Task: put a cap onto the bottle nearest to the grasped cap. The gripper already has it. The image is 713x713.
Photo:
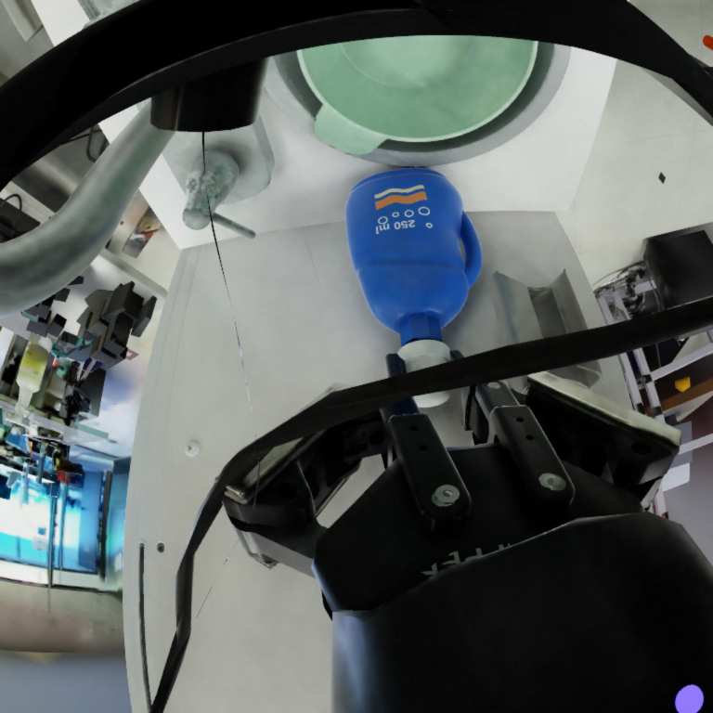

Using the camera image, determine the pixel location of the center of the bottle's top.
[422, 346]

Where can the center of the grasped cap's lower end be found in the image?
[423, 353]

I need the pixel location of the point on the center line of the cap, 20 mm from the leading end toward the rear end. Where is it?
[428, 392]

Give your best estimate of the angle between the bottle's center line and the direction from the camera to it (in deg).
62.3 degrees

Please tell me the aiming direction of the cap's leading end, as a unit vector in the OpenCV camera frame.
[-0.03, -0.86, 0.51]

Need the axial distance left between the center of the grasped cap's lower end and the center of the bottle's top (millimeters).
1.5 mm

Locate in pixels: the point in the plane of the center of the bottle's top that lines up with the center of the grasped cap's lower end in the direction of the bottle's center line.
[422, 350]

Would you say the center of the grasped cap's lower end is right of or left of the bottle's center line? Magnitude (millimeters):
Right, 0.2 mm

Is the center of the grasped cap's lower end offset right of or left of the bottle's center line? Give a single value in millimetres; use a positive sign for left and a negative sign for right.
-0.2

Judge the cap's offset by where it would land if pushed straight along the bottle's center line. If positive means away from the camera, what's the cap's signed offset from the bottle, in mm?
+4.0 mm

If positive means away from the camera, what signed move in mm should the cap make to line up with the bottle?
-4.0 mm

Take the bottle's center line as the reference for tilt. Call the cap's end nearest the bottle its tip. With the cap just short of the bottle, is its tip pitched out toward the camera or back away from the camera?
Back away from the camera

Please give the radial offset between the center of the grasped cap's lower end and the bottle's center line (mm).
4.0 mm
